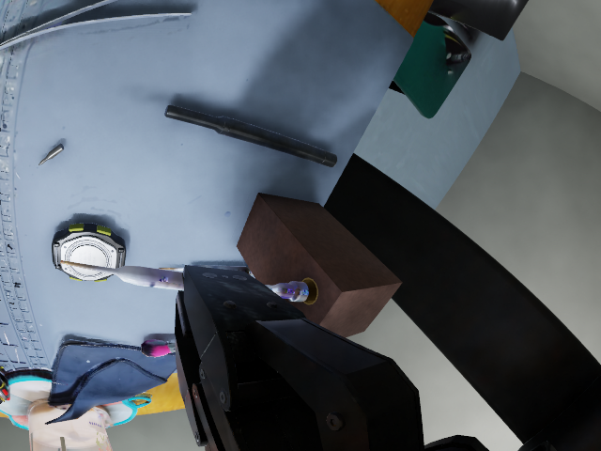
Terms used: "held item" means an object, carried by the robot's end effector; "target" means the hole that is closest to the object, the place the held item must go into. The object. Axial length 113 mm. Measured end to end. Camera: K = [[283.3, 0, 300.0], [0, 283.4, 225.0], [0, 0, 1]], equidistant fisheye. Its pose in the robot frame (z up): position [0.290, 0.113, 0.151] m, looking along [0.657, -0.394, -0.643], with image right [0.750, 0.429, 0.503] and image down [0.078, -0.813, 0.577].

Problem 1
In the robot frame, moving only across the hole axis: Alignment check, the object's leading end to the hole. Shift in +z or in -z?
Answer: +z
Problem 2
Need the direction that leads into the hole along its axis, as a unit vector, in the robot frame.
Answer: [1.00, 0.00, 0.00]
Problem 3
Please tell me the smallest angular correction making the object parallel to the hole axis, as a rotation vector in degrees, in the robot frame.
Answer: [0, 6, 3]
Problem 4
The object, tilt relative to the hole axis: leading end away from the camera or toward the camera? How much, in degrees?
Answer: 1° toward
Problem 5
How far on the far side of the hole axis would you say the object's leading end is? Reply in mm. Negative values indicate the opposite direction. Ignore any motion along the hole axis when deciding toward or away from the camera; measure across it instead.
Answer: 2.0
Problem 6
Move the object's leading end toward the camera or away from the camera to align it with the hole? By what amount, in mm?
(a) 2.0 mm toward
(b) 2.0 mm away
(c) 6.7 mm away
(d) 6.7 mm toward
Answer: a
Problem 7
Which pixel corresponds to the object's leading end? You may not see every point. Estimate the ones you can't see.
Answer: [302, 291]
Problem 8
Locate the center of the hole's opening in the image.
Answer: [308, 291]
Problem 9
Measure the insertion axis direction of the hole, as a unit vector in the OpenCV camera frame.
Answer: [0.75, 0.08, 0.66]
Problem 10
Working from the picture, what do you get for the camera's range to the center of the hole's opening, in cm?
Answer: 14.8 cm
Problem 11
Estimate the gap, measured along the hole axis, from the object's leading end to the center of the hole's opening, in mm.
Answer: 2.5
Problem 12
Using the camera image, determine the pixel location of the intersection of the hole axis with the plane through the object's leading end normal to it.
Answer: [304, 291]
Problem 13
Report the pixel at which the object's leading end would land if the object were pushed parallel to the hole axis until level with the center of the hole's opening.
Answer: [305, 291]
